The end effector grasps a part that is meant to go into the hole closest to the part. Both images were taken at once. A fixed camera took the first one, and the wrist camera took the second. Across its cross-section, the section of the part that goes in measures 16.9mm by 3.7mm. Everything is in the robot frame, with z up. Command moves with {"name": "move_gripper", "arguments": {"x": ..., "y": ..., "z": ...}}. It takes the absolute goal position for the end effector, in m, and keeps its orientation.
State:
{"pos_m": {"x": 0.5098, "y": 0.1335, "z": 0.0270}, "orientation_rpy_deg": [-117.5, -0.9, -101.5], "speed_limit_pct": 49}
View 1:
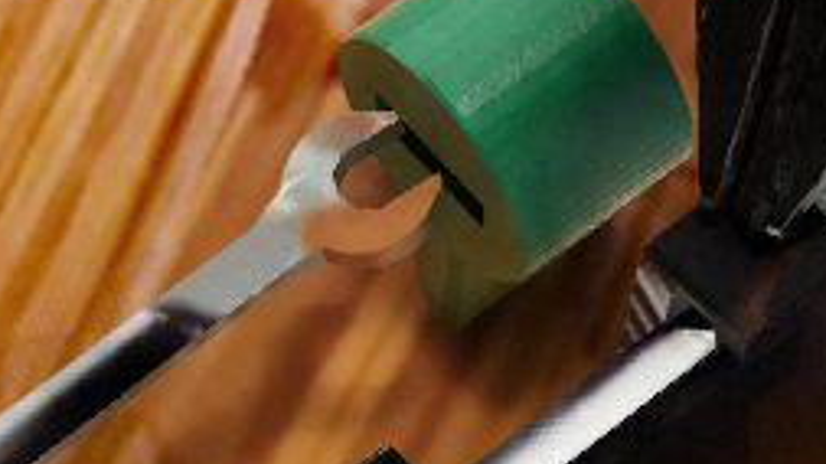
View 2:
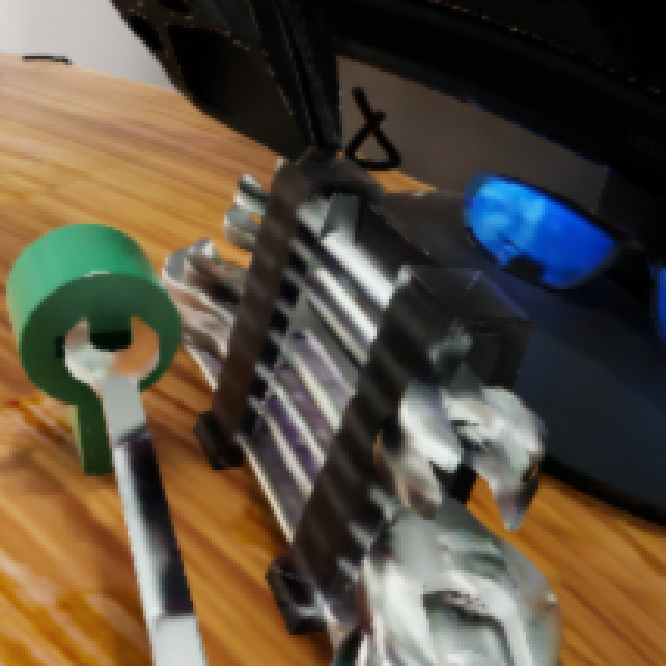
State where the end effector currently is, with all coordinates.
{"x": 0.5098, "y": 0.1335, "z": 0.0270}
